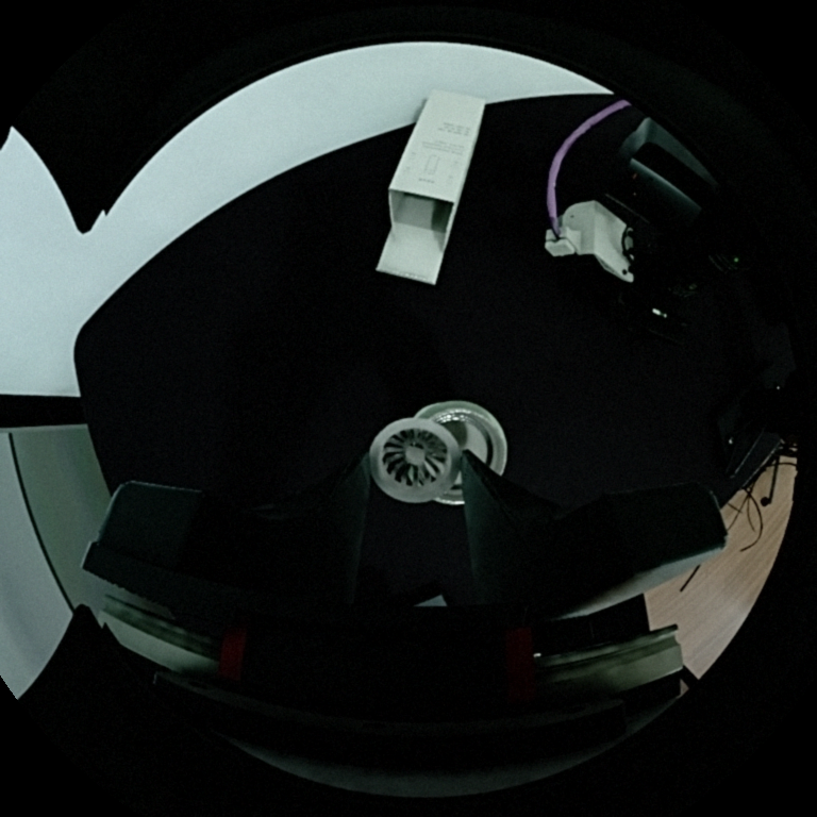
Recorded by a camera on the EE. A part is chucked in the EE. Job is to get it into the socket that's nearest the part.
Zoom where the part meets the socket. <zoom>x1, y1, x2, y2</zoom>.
<zoom>310, 280, 650, 620</zoom>
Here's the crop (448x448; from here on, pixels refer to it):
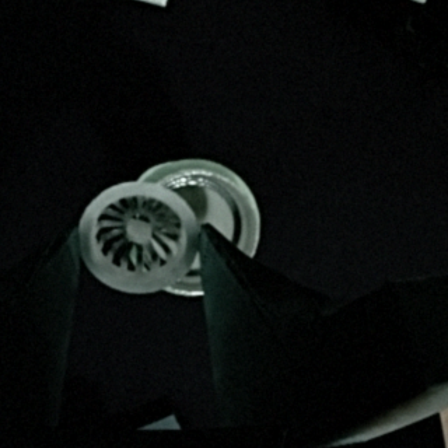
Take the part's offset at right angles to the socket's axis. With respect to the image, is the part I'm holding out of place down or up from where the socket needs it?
up
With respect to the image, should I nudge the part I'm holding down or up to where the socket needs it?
down
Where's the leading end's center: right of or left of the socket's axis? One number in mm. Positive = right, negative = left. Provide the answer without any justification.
-23.1
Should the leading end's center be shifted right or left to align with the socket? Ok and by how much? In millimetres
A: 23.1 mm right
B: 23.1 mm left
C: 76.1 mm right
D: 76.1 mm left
A
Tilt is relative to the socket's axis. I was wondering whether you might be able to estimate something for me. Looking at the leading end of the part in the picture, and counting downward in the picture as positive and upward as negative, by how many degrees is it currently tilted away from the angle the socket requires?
-16°
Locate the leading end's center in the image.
(139, 222)
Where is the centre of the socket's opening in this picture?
(197, 234)
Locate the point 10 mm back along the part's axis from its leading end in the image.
(139, 233)
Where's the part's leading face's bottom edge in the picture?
(140, 258)
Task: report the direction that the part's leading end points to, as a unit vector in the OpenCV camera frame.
[0.05, -0.27, 0.96]
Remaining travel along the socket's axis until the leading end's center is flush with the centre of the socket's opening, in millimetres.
Unclear from nearly end-on: roughly 0 to 15 mm. A side view would help.
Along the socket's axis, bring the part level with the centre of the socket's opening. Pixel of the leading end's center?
(139, 220)
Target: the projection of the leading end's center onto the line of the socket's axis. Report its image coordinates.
(200, 236)
